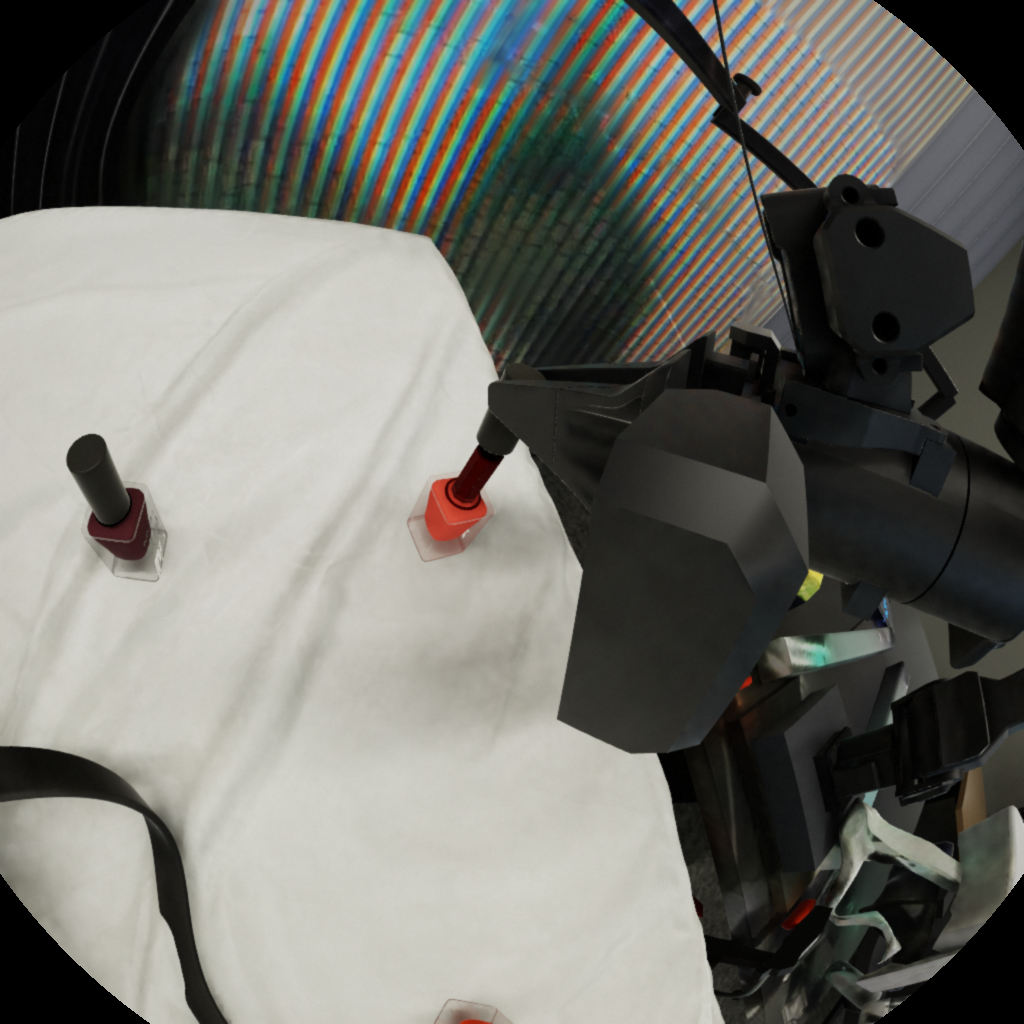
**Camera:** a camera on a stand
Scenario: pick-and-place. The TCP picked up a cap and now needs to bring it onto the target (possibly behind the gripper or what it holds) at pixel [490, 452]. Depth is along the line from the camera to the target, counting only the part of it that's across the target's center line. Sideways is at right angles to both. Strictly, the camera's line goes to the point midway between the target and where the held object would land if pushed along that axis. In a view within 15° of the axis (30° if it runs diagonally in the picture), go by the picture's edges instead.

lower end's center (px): x=495, y=441
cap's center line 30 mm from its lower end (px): x=522, y=385
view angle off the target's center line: 47°
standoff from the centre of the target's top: 3.6 mm
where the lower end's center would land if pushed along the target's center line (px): x=491, y=446

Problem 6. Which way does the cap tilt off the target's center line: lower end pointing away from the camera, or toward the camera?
toward

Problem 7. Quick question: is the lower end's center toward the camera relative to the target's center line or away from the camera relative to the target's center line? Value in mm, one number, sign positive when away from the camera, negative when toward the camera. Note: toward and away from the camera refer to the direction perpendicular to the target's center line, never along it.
+3.4

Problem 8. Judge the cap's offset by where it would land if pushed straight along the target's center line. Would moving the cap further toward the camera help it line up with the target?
Yes

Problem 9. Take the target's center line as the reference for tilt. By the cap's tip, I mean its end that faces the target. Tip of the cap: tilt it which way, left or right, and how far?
6° to the left
